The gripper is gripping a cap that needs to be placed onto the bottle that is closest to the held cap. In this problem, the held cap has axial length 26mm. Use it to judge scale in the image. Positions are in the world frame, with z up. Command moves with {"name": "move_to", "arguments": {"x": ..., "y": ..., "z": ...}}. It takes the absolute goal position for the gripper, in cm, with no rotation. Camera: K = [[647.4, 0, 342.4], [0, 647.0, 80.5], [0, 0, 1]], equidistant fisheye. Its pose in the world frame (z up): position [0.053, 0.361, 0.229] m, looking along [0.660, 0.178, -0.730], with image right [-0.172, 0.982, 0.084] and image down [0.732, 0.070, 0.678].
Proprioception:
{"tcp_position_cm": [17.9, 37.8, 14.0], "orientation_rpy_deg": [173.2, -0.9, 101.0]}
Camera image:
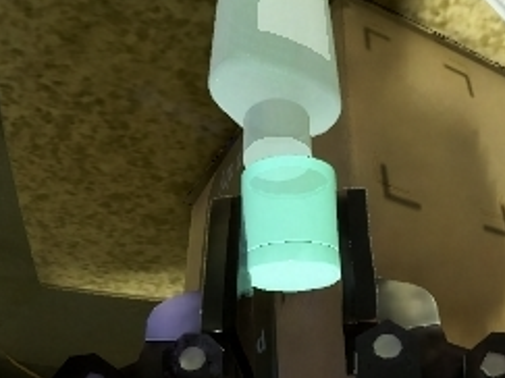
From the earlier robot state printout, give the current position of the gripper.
[17.9, 37.8, 14.0]

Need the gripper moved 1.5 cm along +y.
{"name": "move_to", "arguments": {"x": 17.9, "y": 39.3, "z": 14.0}}

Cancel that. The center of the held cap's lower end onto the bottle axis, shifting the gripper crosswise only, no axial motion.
{"name": "move_to", "arguments": {"x": 18.3, "y": 37.6, "z": 14.0}}
